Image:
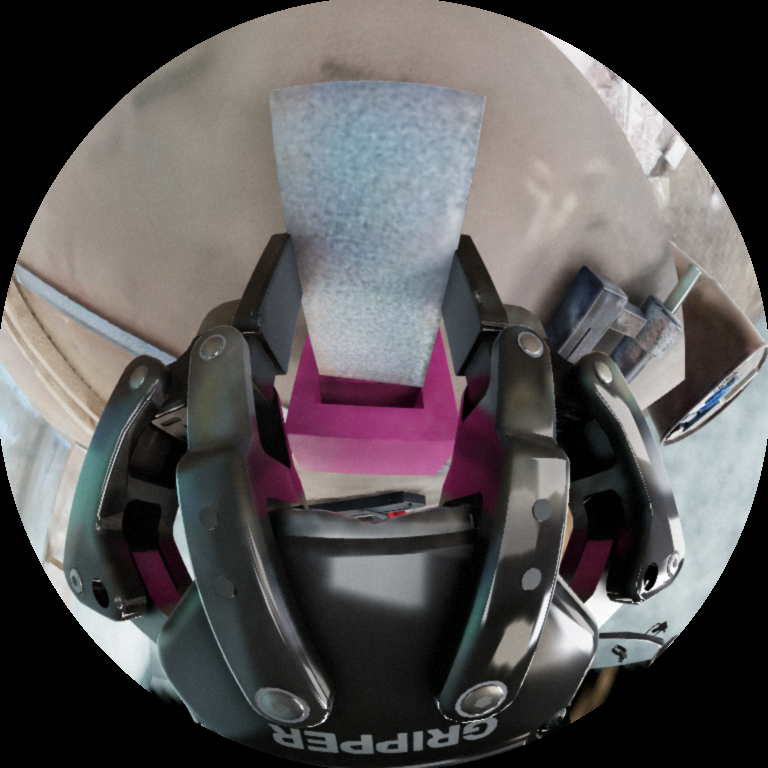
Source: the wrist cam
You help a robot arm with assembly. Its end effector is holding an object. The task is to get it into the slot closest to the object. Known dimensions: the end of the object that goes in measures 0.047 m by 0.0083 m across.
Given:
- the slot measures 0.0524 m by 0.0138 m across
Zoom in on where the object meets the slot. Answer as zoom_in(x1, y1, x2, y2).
zoom_in(160, 30, 610, 480)
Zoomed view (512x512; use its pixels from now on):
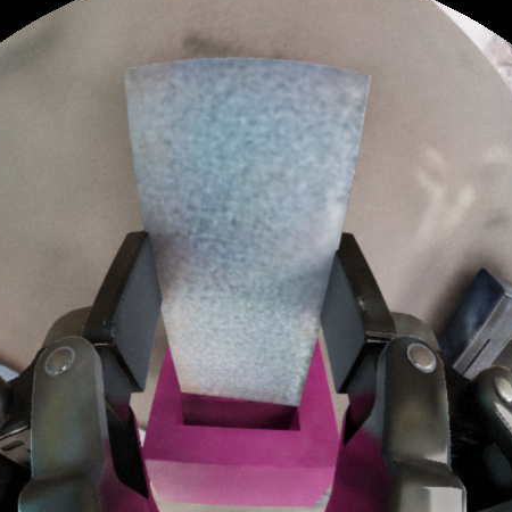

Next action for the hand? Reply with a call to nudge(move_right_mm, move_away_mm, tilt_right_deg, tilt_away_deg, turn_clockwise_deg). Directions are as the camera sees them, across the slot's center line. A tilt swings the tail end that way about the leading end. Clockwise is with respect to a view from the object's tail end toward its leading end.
nudge(0.3, -1.6, 3, 4, -7)

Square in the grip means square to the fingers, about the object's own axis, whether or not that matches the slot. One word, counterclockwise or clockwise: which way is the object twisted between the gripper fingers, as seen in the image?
clockwise

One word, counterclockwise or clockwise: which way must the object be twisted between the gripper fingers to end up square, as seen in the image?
counterclockwise

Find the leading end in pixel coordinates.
[240, 391]

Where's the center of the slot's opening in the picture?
[238, 414]

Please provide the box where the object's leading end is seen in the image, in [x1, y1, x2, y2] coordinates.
[180, 377, 299, 407]

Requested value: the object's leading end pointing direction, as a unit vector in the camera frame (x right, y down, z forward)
[-0.04, 0.56, 0.82]

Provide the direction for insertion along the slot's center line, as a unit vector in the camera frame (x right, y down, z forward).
[-0.10, 0.61, 0.78]

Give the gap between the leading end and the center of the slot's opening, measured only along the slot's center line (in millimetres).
13.4

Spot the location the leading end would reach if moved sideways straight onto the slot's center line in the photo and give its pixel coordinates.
[240, 394]

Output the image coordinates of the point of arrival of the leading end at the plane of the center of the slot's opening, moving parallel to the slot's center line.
[238, 411]
